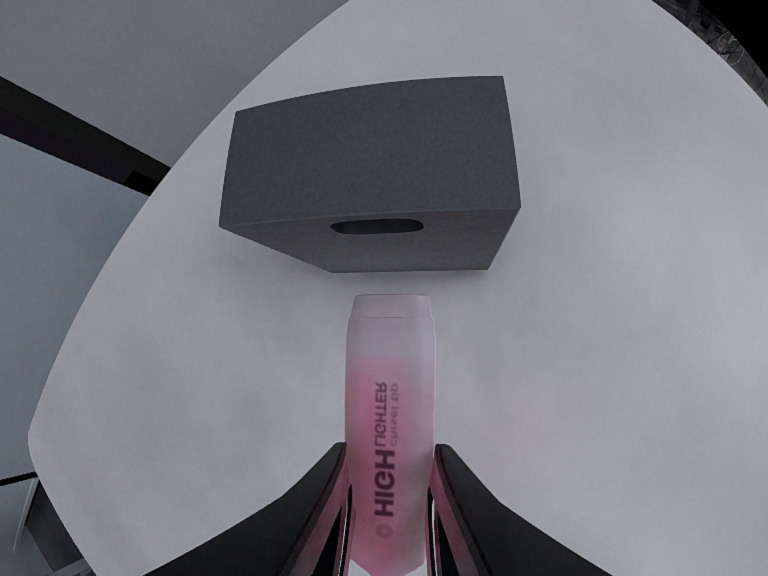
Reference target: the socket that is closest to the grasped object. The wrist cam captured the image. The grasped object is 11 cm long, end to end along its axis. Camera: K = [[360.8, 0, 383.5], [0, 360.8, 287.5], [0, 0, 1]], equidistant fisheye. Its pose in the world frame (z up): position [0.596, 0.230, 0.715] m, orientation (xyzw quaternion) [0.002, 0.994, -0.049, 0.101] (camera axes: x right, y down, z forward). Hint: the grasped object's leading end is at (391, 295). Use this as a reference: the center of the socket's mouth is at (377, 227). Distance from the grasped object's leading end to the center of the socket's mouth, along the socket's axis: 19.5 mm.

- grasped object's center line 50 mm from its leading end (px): (388, 472)
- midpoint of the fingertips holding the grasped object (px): (388, 463)
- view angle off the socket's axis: 75 deg
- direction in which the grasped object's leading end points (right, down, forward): [0.01, -0.99, 0.11]
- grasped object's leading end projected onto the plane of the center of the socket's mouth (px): (391, 225)
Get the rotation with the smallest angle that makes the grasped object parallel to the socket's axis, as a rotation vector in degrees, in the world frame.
[-1, 0, 0]
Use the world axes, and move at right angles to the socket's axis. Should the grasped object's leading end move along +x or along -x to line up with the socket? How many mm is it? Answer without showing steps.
+x, 4.5 mm
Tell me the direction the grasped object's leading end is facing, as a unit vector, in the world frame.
[-0.01, -1.00, -0.02]
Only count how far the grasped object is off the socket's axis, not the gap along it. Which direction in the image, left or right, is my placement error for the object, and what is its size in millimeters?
Right, 4.2 mm
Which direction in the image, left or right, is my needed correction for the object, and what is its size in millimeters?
Left, 4.2 mm
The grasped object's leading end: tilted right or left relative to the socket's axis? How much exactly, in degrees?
right, 1 deg
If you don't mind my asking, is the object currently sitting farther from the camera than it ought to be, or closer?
closer
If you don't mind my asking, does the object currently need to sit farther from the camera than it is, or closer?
farther
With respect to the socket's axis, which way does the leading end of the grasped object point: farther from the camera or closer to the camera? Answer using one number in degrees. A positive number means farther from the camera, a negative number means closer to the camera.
+1
